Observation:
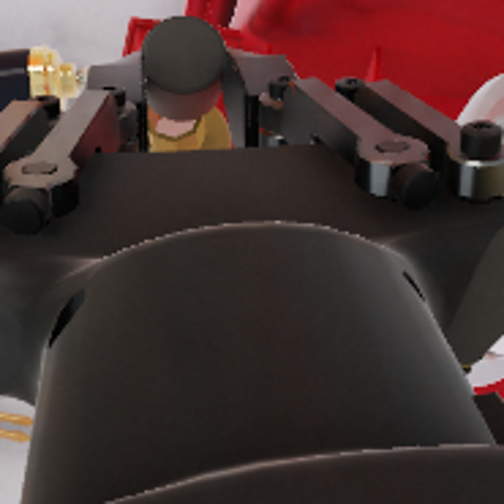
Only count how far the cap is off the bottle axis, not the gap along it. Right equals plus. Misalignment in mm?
4 mm

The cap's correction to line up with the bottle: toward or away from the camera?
Toward

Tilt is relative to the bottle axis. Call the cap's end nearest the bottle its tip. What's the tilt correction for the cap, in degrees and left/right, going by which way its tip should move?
4° right
